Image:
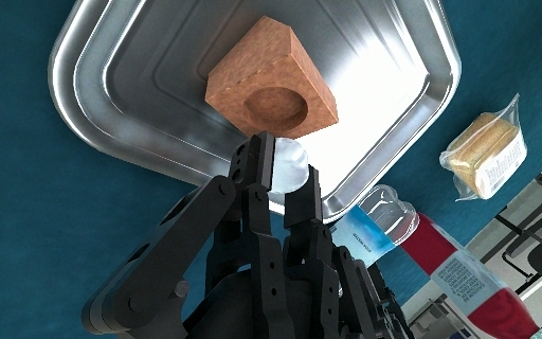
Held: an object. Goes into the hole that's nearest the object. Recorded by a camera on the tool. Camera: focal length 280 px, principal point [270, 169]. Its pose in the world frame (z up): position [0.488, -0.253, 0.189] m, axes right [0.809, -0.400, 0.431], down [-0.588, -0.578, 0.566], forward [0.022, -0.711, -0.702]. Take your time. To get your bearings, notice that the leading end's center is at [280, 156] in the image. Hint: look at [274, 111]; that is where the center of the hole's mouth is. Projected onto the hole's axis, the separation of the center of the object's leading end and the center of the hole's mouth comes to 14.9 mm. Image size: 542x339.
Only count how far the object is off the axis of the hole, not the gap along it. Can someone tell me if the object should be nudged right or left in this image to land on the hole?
It should be nudged left.
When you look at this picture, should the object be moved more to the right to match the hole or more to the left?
left
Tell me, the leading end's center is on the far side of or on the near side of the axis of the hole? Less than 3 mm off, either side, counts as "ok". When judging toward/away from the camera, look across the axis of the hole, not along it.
Far side
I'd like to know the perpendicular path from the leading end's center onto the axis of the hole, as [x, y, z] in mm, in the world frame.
[3.5, 22.4, 5.5]
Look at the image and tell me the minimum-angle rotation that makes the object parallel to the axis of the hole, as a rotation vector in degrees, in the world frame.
[8, -4, 4]
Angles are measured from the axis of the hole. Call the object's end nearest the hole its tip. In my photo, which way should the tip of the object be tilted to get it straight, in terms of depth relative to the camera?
Toward the camera
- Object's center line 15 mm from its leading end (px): [281, 176]
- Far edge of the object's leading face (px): [280, 174]
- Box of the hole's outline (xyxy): [242, 86, 307, 132]
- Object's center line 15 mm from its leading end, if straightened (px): [281, 178]
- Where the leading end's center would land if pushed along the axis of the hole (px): [280, 137]
